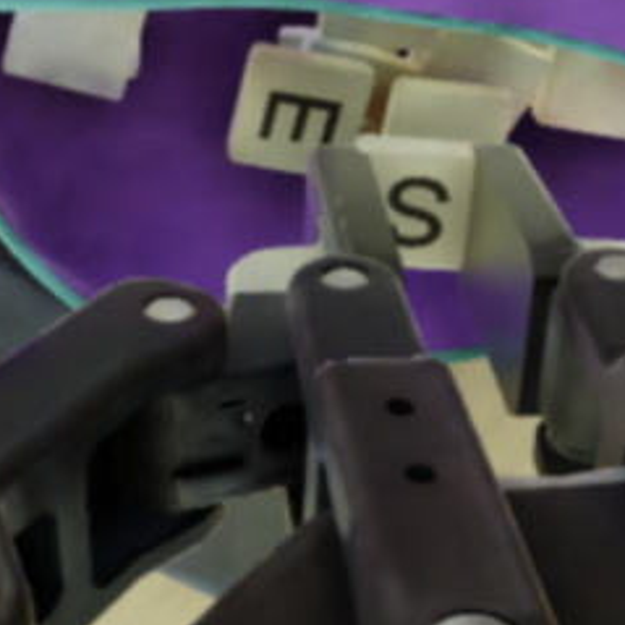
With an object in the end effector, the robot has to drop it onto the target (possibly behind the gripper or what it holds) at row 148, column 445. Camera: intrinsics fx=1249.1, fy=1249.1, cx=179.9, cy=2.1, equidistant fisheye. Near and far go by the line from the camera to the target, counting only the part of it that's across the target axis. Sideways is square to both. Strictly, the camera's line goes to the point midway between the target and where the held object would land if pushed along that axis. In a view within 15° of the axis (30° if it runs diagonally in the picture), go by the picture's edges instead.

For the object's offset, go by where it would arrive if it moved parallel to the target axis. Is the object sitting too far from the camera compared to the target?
No
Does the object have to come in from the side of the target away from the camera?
No
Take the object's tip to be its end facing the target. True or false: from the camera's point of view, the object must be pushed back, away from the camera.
True
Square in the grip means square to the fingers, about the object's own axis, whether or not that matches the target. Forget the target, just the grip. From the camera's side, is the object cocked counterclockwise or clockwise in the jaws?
clockwise
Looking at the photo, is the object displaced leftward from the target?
Yes
